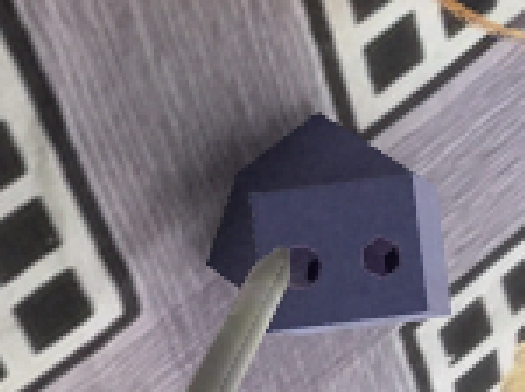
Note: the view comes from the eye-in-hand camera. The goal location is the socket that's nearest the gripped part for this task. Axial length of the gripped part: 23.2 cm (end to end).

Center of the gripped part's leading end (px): (282, 254)
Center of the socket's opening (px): (300, 267)
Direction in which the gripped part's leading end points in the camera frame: [0.07, -0.32, 0.95]
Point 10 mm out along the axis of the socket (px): (289, 265)
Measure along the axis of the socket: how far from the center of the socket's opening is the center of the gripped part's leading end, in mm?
Can't tell exactly from nearly end-on: probably 0 to 38 mm. A side view would help.
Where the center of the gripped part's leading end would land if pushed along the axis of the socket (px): (311, 260)
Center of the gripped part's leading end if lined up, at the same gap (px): (269, 261)
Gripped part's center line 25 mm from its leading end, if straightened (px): (250, 246)
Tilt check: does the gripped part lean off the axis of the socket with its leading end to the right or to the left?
Left
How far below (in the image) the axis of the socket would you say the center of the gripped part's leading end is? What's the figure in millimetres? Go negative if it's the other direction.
-1.3
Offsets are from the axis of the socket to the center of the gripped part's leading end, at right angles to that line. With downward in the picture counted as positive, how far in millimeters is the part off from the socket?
-1.3 mm
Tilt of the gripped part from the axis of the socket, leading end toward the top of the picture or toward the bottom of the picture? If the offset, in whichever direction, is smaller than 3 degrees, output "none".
Up
